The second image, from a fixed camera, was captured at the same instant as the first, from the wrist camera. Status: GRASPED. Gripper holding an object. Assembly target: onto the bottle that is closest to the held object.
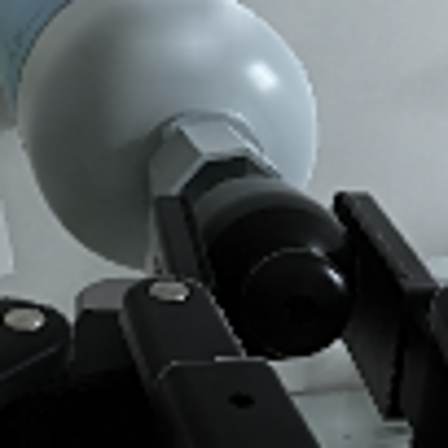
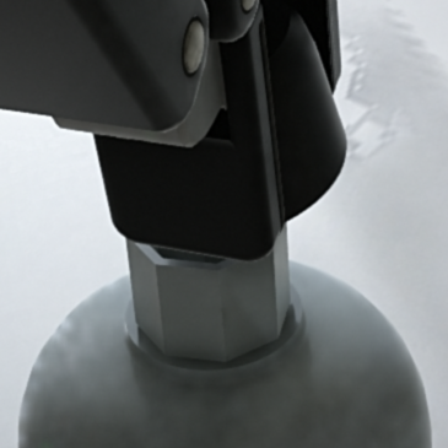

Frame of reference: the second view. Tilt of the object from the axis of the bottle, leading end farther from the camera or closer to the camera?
farther

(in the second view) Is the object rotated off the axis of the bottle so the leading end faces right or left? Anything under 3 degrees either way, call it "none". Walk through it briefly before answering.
Leading end at (251, 173)
10 mm back along its center line: (228, 116)
If it were straight, that would be at (247, 110)
The difference has a component of 19.5 px left
At about 7.57 px/mm, that's 19.5 / 7.57 = 2.6 mm
Its rear end leans asin(2.6 / 10) = 15° that way, so its leading end points right
Answer: right
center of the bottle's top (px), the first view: (227, 204)
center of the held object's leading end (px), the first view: (252, 251)
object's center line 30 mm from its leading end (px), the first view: (290, 296)
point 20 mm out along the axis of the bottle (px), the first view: (264, 251)
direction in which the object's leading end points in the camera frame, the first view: [-0.02, -0.10, 1.00]
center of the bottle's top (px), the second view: (205, 221)
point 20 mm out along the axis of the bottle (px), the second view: (195, 98)
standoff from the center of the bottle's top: 7.3 mm
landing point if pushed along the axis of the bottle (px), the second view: (254, 217)
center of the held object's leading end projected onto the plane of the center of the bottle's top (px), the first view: (239, 234)

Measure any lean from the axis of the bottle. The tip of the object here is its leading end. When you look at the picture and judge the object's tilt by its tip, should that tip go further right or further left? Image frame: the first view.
The tip should go further left.

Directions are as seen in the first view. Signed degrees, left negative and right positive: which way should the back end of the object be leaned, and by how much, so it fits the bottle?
+8°
